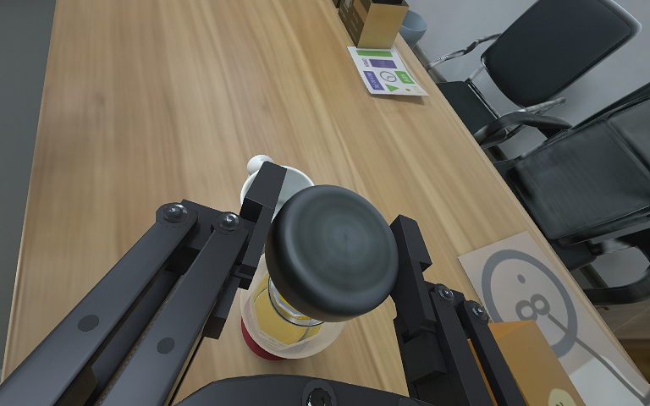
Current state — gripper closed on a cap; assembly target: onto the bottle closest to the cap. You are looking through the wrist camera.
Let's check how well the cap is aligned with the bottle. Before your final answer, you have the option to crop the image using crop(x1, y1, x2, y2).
crop(210, 170, 420, 380)
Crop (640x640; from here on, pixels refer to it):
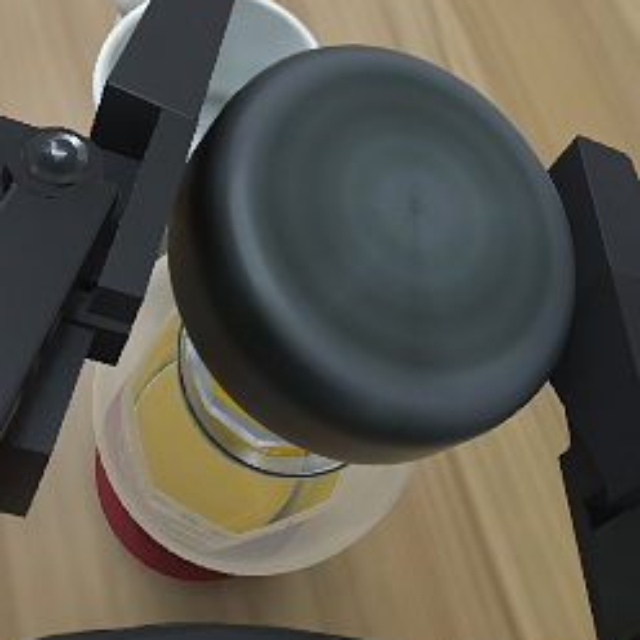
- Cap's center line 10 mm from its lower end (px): (401,219)
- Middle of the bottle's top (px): (299,325)
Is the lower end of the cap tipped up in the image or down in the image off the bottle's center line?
Down
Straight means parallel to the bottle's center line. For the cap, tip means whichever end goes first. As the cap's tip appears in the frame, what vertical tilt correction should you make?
Tip tilted up
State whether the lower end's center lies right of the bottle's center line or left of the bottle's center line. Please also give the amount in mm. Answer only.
1 mm left
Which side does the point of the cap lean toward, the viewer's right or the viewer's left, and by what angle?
The viewer's left, 13°
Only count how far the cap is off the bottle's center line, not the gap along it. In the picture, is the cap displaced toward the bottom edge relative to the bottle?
Yes
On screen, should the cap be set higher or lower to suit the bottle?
higher
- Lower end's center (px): (358,255)
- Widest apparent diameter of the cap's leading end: 397 px
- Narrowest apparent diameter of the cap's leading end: 332 px
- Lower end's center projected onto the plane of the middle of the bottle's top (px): (293,342)
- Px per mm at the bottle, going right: 6.2
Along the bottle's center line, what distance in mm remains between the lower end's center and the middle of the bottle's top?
Unclear when looking along the axis: roughly 45 to 59 mm. A look from the side would settle it.
